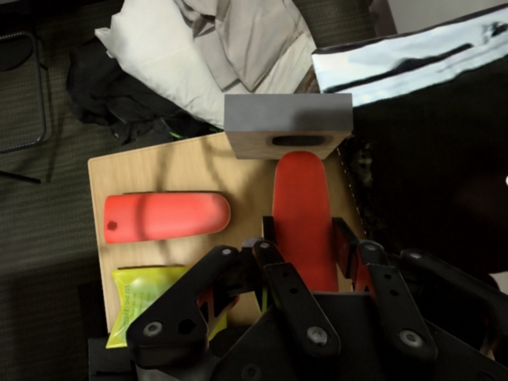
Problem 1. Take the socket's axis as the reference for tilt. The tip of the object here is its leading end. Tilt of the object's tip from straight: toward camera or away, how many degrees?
Away, 7°
